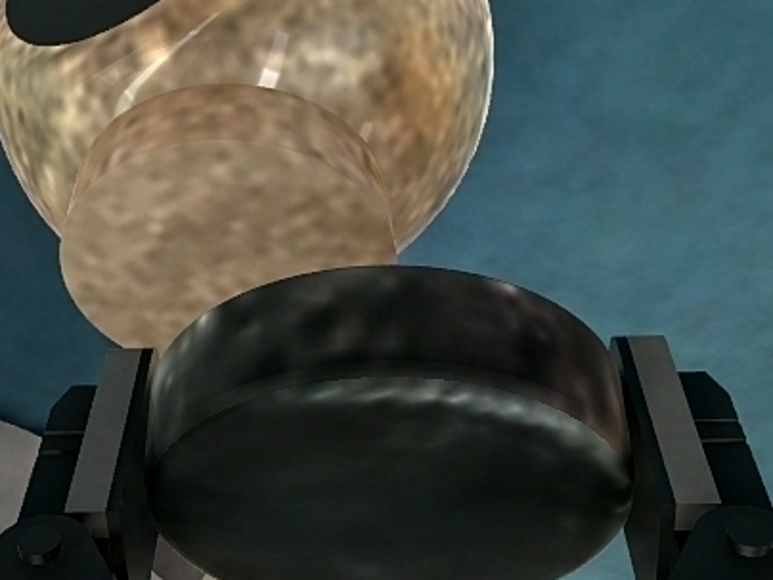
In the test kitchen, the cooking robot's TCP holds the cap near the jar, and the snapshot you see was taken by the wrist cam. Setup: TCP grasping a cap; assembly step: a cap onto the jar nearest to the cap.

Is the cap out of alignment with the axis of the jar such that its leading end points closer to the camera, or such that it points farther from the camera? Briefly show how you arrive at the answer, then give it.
If it were straight, the cap would be seen about 51° from end-on
It's seen about 58° from end-on
Its rear end leans 58 - 51 = 7° farther from the camera, so its leading end points closer to the camera
Final answer: Closer

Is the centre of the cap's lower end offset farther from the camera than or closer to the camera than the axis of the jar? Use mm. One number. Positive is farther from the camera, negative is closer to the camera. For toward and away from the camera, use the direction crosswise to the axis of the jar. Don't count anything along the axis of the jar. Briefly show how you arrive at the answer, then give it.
Leading end at (382,406), jar at (227,267)
Gap along the axis ≈ 33.6 mm
Pushed straight on, it lands at (375,236)
Its miss has a component of 32.4 px closer to the camera
Scale that way ≈ 4.46 px/mm
Offset = 32.4 / 4.46 = 7.3 mm
Final answer: -7.3

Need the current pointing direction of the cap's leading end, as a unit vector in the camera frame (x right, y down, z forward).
[0.04, -0.76, 0.65]

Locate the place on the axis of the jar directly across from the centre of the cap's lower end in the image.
(217,436)
